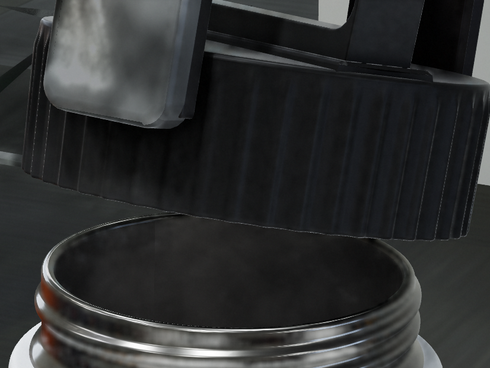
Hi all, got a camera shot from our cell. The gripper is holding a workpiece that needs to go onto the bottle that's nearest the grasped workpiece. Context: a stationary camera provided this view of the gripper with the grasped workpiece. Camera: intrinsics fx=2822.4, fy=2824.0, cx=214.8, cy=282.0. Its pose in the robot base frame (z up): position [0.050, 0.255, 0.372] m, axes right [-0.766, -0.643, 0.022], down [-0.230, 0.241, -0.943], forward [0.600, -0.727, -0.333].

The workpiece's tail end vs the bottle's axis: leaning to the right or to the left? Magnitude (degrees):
right, 7 deg

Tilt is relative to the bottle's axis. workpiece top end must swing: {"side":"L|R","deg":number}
{"side":"L","deg":7}

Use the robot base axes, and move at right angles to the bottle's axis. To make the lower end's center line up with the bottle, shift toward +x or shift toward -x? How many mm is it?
+x, 3 mm

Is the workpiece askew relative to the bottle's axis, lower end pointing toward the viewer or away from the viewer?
toward

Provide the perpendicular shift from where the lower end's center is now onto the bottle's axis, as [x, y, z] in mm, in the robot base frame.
[2.7, 0.1, 0.0]

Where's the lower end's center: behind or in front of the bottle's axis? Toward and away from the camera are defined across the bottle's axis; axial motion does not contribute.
in front

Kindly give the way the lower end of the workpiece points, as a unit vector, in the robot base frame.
[-0.03, 0.24, -0.97]

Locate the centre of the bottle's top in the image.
[228, 265]

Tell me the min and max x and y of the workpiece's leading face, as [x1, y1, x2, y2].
[21, 162, 467, 243]

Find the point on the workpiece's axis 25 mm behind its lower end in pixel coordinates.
[269, 37]

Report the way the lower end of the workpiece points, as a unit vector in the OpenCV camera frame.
[-0.15, 0.98, 0.13]

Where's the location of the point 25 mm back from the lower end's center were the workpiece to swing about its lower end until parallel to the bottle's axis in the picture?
[248, 40]

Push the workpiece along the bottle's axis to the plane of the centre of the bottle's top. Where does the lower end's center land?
[242, 269]
